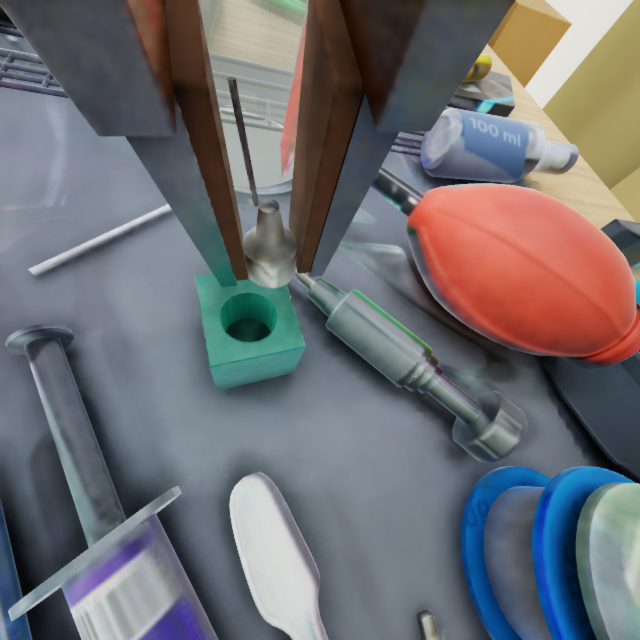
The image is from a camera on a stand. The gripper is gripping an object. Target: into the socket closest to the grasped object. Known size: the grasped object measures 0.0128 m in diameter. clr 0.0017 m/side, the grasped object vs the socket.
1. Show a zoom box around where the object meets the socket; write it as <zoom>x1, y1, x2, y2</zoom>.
<zoom>60, 40, 400, 380</zoom>
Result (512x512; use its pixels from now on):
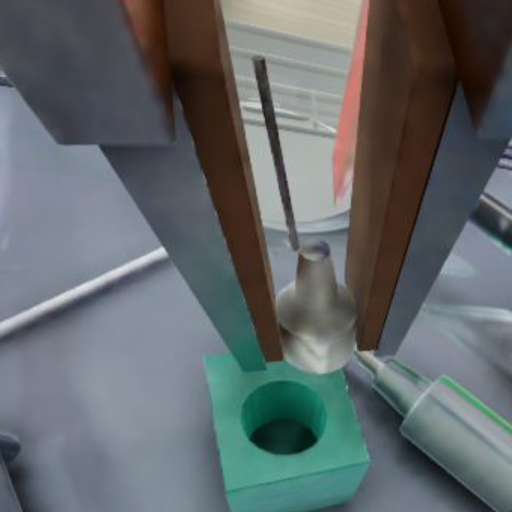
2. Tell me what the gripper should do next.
Tilt the object's tail end 6° right, pivoting on its lower end. Move the object 4.7 mm left and 7.3 mm towards the camera. Then push it straight in.
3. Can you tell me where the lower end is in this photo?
(317, 343)
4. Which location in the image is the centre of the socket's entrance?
(284, 416)
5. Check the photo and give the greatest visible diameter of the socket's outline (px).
86
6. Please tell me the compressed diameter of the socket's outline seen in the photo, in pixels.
74
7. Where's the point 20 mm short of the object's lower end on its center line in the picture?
(315, 248)
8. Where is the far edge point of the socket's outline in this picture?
(288, 380)
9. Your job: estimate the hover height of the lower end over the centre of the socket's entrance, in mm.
14.6
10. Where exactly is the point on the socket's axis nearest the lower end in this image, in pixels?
(286, 375)
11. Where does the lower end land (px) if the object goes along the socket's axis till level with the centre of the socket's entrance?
(311, 386)
